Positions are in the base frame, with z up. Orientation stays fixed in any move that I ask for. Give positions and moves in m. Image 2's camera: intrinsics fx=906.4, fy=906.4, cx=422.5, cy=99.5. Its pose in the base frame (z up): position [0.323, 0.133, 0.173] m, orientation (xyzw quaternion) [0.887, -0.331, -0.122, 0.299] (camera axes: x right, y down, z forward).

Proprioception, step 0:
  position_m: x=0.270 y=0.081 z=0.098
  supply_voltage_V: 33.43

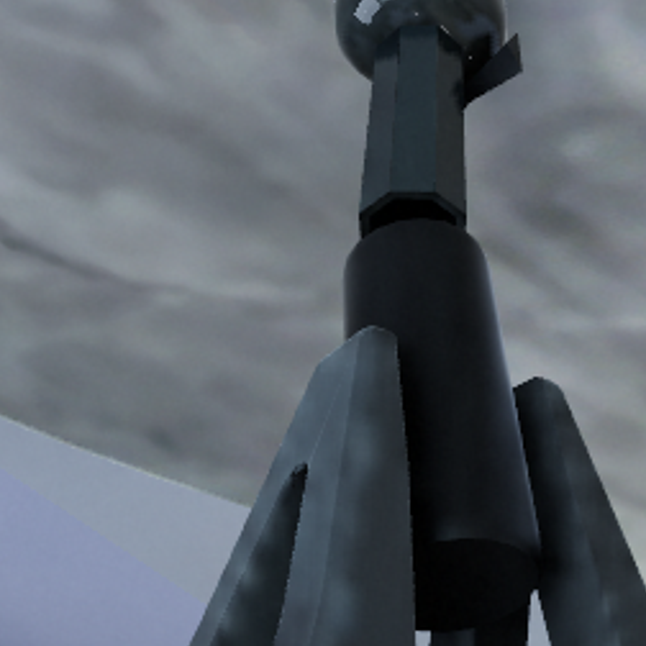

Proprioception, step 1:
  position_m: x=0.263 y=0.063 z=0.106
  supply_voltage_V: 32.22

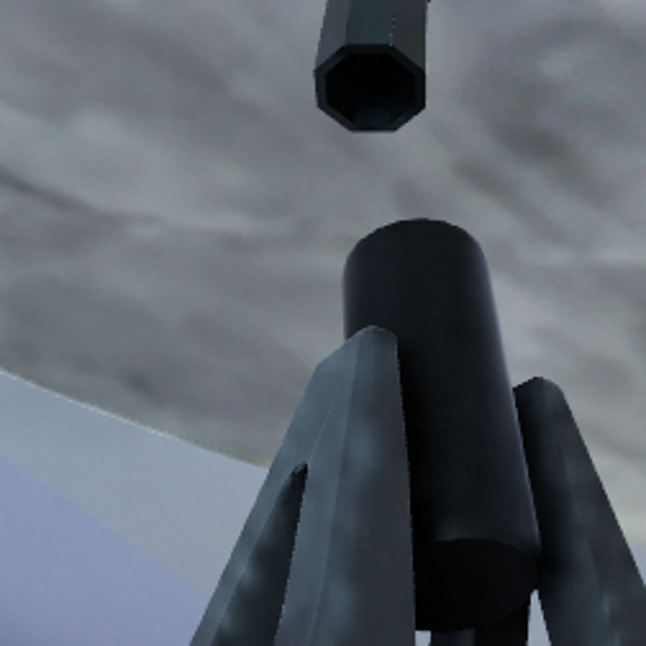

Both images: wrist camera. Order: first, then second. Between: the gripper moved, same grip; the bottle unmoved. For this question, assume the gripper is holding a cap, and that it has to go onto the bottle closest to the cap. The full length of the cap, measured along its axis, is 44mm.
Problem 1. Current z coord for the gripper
0.106
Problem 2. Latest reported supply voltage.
32.22 V
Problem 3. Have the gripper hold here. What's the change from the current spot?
x=0.000 y=0.000 z=0.000
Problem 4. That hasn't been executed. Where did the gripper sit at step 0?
x=0.270 y=0.081 z=0.098
